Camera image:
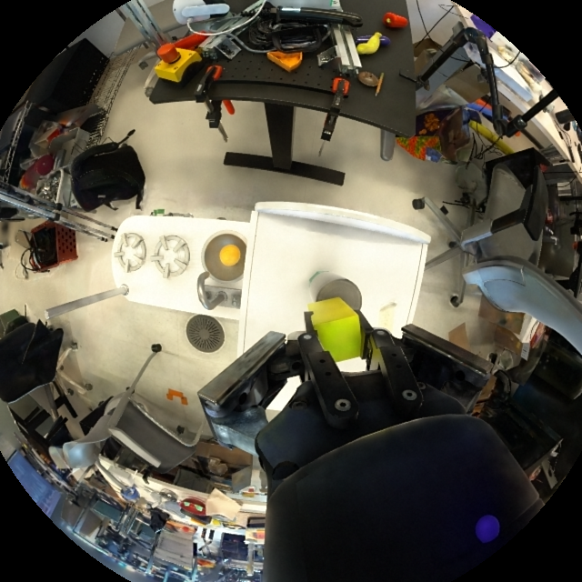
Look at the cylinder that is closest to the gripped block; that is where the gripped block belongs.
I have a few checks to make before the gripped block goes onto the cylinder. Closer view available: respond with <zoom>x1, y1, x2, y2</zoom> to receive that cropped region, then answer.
<zoom>250, 220, 390, 360</zoom>
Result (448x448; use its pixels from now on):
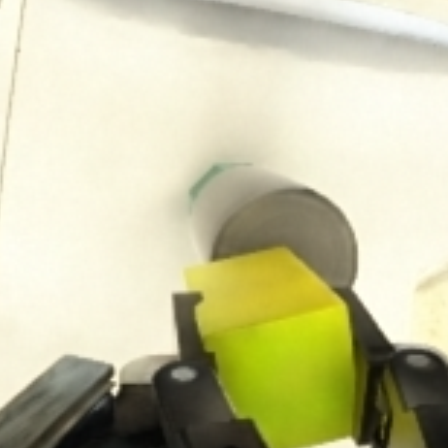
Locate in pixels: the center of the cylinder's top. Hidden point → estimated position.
(287, 266)
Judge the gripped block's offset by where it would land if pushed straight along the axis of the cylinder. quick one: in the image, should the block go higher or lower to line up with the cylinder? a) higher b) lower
a
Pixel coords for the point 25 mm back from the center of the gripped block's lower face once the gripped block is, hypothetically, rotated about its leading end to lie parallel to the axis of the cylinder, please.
(260, 338)
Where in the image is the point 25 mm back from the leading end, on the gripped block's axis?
(258, 334)
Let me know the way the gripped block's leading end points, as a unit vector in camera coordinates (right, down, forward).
[0.00, -0.16, 0.99]
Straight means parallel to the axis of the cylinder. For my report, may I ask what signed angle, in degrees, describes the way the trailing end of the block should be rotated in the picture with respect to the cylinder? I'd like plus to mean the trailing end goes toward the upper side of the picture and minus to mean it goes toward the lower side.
-2°
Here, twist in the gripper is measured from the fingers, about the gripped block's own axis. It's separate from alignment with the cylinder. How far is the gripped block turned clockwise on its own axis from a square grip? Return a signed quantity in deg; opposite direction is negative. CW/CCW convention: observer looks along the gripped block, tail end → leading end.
-11
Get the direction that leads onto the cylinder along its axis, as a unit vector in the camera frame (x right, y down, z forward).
[-0.02, -0.20, 0.98]
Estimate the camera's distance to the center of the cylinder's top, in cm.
20.8 cm
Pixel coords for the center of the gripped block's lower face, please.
(243, 307)
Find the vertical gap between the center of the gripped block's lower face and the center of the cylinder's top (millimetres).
3.5
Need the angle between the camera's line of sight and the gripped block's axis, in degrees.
18
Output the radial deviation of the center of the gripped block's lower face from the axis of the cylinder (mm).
16.8
